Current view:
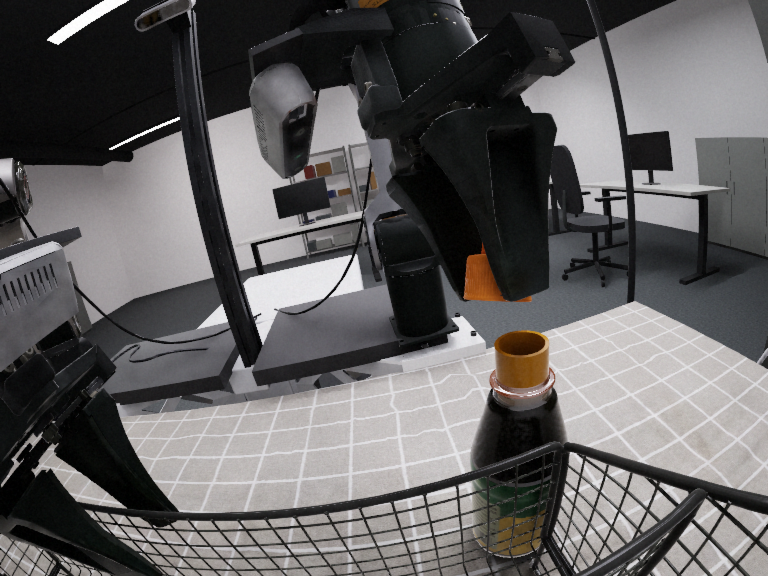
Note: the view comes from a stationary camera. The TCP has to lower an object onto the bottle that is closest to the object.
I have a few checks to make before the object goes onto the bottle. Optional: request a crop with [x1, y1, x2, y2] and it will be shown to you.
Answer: [410, 250, 570, 410]
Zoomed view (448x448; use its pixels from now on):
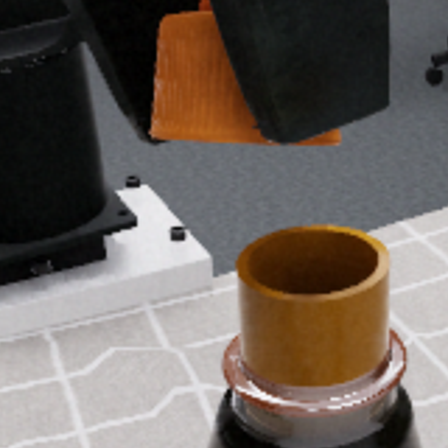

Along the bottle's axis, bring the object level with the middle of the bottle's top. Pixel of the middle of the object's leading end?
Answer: (251, 232)

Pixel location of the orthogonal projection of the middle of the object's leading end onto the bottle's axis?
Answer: (310, 163)

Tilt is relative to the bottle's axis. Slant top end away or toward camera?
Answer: toward

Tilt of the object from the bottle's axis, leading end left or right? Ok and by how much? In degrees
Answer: left, 7°

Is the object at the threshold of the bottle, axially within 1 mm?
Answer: no

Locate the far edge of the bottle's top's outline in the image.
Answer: (309, 225)

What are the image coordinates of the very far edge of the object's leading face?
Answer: (244, 138)

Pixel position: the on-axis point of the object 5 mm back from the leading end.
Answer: (246, 110)

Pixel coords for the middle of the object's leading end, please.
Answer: (245, 141)

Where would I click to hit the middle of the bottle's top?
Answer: (313, 260)

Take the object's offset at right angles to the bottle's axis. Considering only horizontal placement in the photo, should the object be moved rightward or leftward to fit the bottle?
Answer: It should be moved rightward.

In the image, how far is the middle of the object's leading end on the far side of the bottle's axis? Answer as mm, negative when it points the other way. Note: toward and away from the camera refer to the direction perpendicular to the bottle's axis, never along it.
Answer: +11

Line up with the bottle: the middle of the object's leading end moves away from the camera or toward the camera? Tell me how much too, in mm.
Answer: toward, 11 mm

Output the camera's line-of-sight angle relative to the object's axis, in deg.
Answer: 89°

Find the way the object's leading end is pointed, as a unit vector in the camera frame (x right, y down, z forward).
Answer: [-0.04, 1.00, 0.00]
